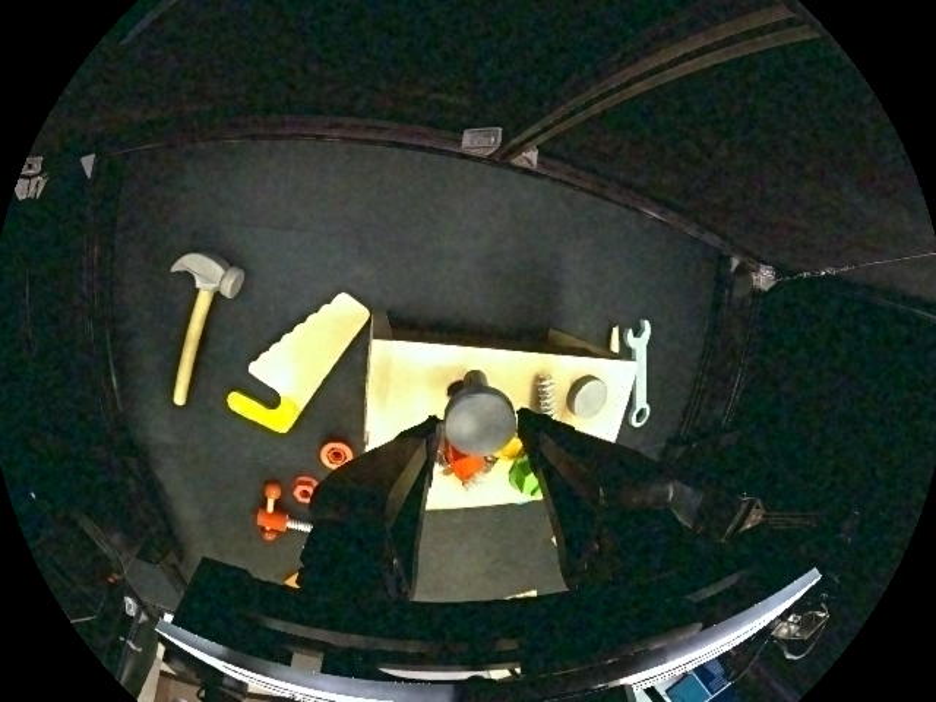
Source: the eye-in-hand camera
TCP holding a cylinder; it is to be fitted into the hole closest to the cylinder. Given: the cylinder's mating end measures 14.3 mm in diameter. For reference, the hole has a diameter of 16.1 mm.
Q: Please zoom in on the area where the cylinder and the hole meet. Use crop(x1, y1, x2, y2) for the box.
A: crop(420, 300, 570, 450)
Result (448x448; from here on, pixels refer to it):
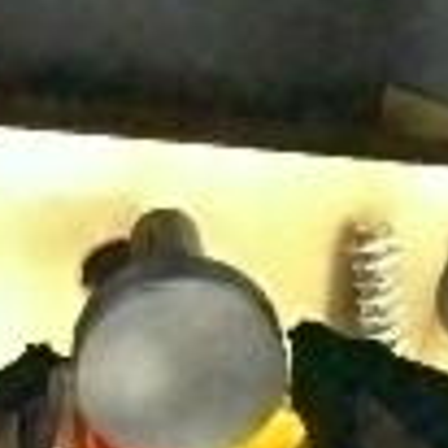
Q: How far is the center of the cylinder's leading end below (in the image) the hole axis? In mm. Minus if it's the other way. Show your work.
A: Leading end at x=165, y=239, hole at x=117, y=275
Gap along the axis ≈ 11.3 mm
Pushed straight in, it lands at x=148, y=221
Its miss has a component of 51.3 px up in the image
Scale that way ≈ 4.46 px/mm
Offset = 51.3 / 4.46 = 11.5 mm
Answer: -11.5
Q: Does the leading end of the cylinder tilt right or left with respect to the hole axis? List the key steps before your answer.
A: Leading end at x=165, y=239
50 mm back along its center line: x=178, y=365
If it were straight, that would be at x=267, y=351
The difference has a component of 85.1 px left
At about 6.21 px/mm, that's 85.1 / 6.21 = 13.7 mm
Its back end leans asin(13.7 / 50) = 16° that way, so its leading end points right
Answer: Right
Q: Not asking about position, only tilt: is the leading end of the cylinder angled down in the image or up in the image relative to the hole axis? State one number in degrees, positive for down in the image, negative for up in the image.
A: -1
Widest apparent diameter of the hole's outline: 77 px
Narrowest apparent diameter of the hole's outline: 68 px
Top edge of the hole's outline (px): x=117, y=239
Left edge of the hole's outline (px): x=80, y=280
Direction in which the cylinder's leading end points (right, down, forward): [-0.02, -0.30, 0.96]
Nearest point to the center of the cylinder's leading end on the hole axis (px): x=133, y=297
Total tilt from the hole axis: 16°
